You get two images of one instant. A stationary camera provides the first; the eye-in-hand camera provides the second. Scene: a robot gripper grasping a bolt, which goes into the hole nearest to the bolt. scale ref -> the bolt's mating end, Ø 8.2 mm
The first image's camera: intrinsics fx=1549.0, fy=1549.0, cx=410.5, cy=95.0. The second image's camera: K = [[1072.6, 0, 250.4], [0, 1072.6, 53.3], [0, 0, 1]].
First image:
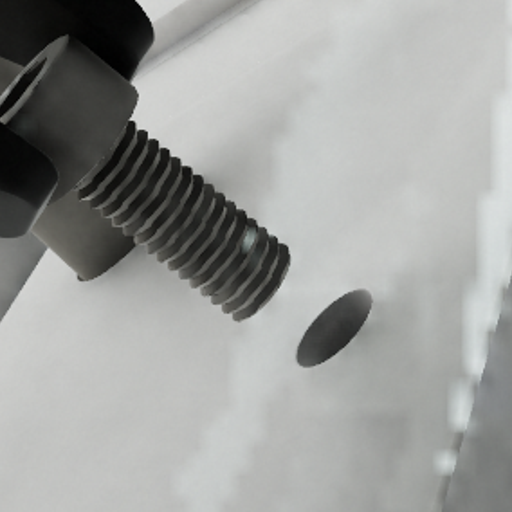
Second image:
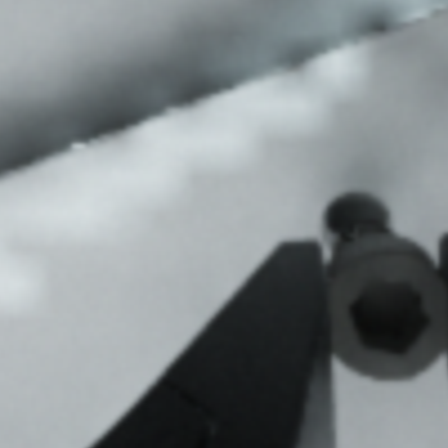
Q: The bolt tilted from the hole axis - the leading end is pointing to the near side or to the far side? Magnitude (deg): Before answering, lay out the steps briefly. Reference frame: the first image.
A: If it were straight, the bolt would be seen about 69° from end-on
It's seen about 70° from end-on
Its back end leans 70 - 69 = 1° to the far side, so its leading end points to the near side
So: Near side, 1 degree

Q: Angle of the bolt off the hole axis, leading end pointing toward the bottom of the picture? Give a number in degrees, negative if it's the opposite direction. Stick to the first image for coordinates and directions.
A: -5

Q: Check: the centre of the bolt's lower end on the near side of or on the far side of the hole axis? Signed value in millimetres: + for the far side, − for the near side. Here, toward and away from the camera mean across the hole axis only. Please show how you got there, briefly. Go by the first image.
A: Leading end at (263, 285), hole at (333, 326)
Gap along the axis ≈ 7.2 mm
Pushed straight in, it lands at (316, 336)
Its miss has a component of 6.2 px to the far side
Scale that way ≈ 4.37 px/mm
Offset = 6.2 / 4.37 = 1.4 mm
So: 1.4

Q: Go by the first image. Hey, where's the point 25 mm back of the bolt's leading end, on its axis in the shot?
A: (48, 113)

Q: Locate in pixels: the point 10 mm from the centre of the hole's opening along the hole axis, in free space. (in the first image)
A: (260, 255)

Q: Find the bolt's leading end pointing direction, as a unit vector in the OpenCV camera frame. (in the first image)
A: [0.71, 0.63, 0.33]

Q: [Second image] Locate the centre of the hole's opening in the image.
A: (356, 226)

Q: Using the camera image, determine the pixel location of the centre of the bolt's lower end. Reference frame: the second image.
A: (364, 251)

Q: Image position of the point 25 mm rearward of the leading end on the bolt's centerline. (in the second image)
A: (385, 306)

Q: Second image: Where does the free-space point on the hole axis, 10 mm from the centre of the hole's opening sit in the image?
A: (356, 238)

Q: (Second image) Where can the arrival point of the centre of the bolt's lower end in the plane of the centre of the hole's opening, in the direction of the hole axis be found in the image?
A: (364, 242)

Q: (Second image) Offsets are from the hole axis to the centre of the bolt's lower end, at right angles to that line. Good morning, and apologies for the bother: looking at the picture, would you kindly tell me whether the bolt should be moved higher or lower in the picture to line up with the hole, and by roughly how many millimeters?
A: Higher, by 2.0 mm

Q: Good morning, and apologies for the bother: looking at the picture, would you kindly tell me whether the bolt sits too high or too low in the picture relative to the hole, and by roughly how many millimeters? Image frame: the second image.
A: Too low, by 2.0 mm
